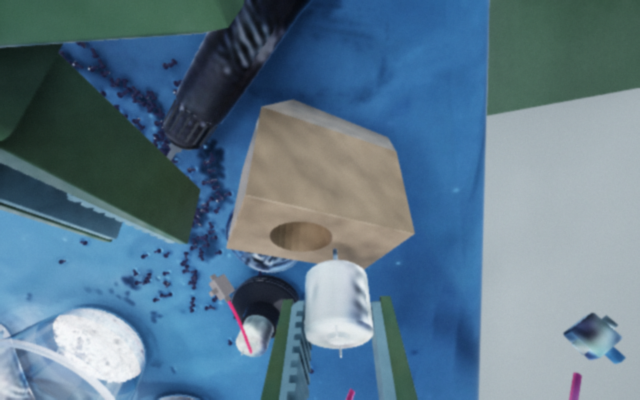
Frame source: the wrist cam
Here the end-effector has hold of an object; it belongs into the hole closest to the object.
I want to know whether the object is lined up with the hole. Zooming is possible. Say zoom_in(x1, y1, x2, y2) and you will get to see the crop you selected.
zoom_in(200, 110, 490, 400)
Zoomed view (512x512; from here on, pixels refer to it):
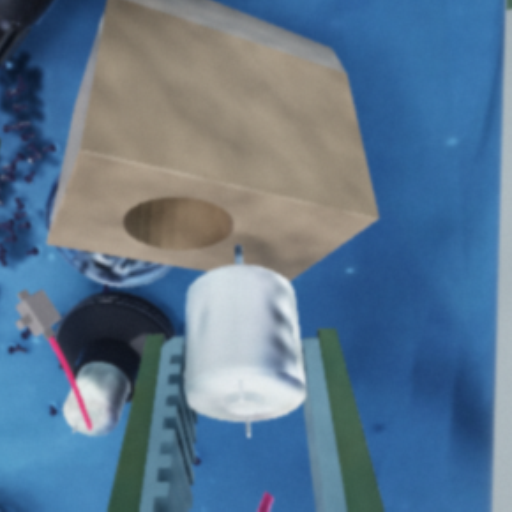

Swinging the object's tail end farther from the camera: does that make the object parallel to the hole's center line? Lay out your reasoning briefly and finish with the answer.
If it were straight, the object would be seen about 64° from end-on
It's seen about 53° from end-on
Its tail end leans 64 - 53 = 11° closer to the camera, so its leading end points farther from the camera
Answer: yes

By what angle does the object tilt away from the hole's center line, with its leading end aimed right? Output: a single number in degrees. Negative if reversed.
1

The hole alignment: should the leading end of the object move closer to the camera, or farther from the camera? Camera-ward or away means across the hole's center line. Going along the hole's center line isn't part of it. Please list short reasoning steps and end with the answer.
Leading end at (238, 246), hole at (178, 225)
Gap along the axis ≈ 3.8 mm
Pushed straight in, it lands at (237, 232)
Its miss has a component of 6.8 px farther from the camera
Scale that way ≈ 1.93 px/mm
Offset = 6.8 / 1.93 = 3.5 mm
Answer: closer
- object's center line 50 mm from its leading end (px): (247, 484)
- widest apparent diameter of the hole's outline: 111 px
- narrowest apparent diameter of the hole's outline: 53 px
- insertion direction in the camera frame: [0.00, -0.81, 0.59]
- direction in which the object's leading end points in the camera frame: [0.01, -0.69, 0.73]
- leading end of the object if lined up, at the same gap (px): (178, 240)
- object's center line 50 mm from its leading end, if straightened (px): (247, 493)
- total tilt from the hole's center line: 11°
